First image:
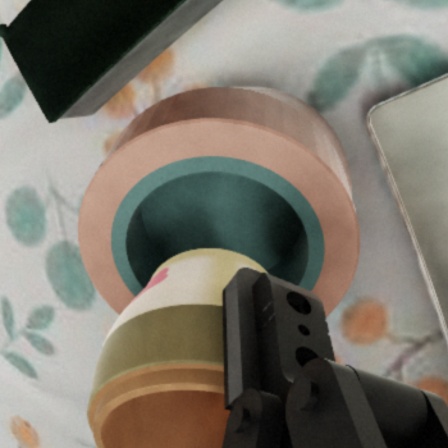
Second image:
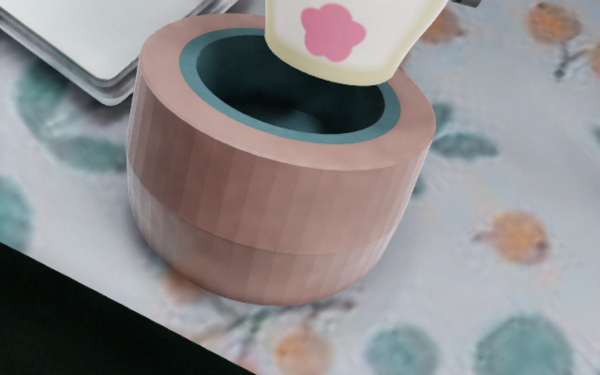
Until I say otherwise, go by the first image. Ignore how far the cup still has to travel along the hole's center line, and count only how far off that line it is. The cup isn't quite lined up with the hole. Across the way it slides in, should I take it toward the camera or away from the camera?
toward
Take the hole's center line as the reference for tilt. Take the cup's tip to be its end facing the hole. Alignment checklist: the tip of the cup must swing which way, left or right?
right
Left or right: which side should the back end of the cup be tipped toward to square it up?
Left
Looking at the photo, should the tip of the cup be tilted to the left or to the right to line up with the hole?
To the right.
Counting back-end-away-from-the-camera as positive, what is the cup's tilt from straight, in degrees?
2 degrees
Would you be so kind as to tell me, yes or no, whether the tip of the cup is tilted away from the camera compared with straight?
No
